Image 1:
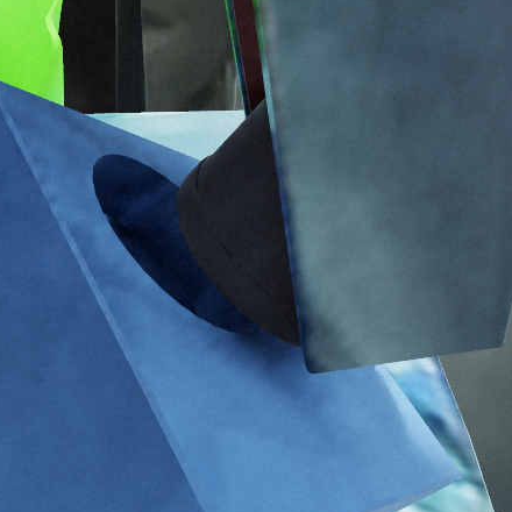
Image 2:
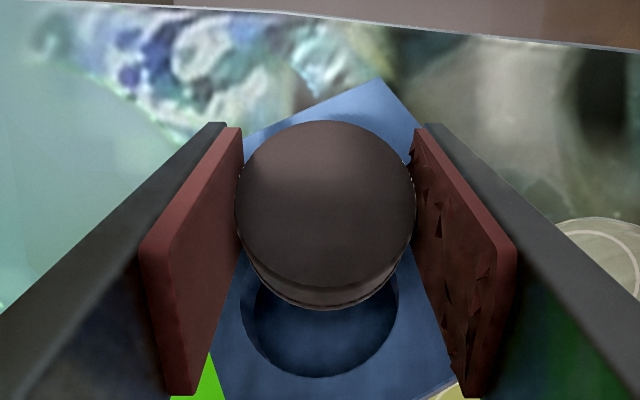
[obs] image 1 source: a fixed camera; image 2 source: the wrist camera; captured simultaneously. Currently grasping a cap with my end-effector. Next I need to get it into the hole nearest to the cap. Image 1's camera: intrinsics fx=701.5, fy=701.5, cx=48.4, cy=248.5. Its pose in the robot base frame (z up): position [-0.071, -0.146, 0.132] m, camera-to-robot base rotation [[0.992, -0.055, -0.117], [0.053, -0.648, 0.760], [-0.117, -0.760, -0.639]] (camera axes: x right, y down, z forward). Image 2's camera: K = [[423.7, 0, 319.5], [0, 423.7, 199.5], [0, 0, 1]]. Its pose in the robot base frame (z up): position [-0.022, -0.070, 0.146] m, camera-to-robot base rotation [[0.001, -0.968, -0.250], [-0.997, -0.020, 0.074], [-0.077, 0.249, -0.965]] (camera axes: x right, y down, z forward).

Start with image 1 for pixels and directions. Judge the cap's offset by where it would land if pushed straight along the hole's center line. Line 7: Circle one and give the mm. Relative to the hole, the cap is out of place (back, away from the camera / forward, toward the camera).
Back, away from the camera, 5.3 mm

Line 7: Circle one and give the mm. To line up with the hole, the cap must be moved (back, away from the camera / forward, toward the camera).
Forward, toward the camera, 5.3 mm

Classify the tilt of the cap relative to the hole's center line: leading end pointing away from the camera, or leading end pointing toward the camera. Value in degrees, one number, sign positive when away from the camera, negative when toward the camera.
10

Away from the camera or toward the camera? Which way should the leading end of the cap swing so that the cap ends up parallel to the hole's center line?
toward
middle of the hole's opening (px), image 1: x=179, y=238
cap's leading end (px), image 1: x=265, y=255
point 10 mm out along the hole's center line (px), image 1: x=228, y=194
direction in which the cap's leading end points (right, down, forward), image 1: [-0.49, 0.60, 0.63]
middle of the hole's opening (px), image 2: x=318, y=292
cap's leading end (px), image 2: x=324, y=231
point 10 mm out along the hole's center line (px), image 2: x=311, y=276
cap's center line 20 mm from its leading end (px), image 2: x=325, y=195
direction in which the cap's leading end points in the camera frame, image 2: [0.00, 0.38, 0.93]
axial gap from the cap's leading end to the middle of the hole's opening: 6.3 mm
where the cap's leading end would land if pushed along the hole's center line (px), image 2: x=327, y=243
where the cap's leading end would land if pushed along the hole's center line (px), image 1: x=234, y=280

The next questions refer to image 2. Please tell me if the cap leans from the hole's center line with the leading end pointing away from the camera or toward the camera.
away

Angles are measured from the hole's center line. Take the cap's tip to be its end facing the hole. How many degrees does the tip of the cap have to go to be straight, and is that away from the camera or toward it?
9°, toward the camera
